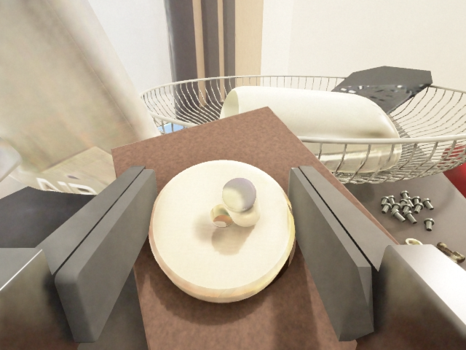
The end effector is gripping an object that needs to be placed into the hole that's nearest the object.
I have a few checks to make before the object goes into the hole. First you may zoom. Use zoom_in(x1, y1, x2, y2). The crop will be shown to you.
zoom_in(90, 80, 360, 350)
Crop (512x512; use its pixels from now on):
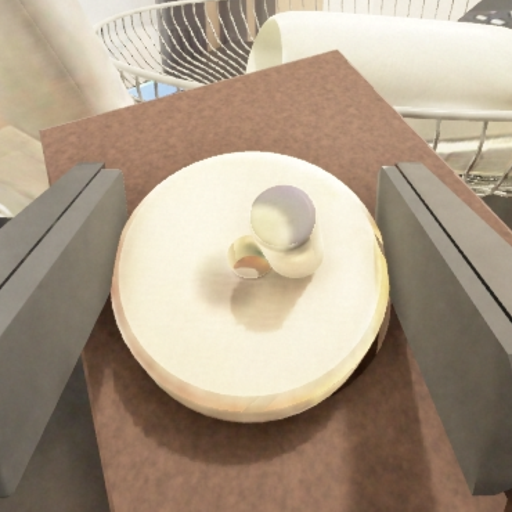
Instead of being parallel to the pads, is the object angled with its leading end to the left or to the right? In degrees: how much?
0 degrees
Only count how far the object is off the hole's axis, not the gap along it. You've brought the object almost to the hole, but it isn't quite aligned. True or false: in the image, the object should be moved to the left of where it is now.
False
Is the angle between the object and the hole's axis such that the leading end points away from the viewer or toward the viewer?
Away
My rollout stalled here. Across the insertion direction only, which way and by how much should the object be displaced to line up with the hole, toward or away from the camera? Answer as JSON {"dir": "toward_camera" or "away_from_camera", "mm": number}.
{"dir": "away_from_camera", "mm": 3}
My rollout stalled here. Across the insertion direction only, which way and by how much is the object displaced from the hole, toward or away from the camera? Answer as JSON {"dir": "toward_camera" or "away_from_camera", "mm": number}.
{"dir": "toward_camera", "mm": 3}
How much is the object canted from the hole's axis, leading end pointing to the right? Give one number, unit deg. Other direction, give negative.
-1
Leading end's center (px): (252, 288)
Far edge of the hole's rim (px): (267, 195)
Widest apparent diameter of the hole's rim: 237 px
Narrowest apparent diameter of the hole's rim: 214 px
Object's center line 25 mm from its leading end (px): (249, 210)
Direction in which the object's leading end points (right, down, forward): [-0.02, 0.57, 0.82]
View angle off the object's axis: 22 degrees
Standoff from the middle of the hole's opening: 5 mm
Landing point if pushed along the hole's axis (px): (253, 302)
